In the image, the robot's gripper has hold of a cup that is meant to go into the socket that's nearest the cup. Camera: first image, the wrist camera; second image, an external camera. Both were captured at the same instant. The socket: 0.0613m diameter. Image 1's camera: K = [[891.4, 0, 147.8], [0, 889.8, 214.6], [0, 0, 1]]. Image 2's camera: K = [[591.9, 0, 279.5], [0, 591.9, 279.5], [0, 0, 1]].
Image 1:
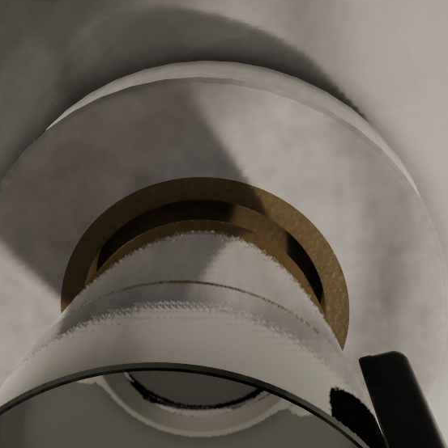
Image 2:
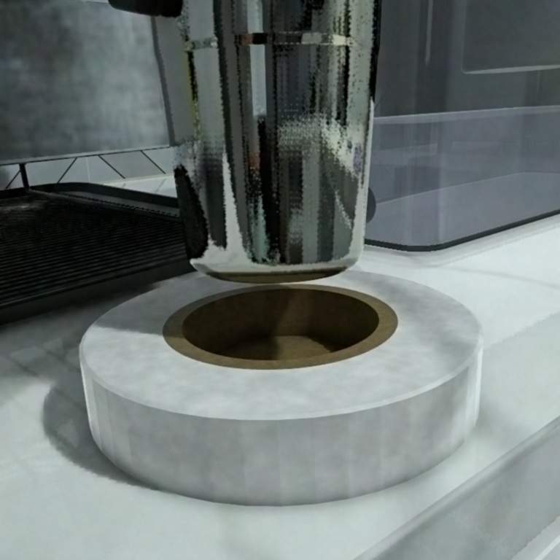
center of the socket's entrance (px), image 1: [201, 314]
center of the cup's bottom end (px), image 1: [200, 324]
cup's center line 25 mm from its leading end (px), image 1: [195, 371]
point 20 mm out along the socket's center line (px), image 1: [194, 352]
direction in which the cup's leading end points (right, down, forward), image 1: [0.10, -0.27, 0.96]
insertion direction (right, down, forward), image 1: [0.14, -0.33, 0.93]
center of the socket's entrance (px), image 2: [280, 318]
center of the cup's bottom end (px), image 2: [275, 269]
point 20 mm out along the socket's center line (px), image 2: [277, 256]
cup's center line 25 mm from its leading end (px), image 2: [273, 187]
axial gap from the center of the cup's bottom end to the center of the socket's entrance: 15 mm
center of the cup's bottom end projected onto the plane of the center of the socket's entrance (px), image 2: [277, 313]
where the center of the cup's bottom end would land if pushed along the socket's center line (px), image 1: [205, 298]
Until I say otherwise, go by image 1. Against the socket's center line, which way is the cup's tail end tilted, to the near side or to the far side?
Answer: near side
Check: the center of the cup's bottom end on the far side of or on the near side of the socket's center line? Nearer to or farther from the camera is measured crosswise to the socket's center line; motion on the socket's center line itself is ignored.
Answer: near side
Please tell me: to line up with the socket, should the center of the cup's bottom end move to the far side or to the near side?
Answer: far side
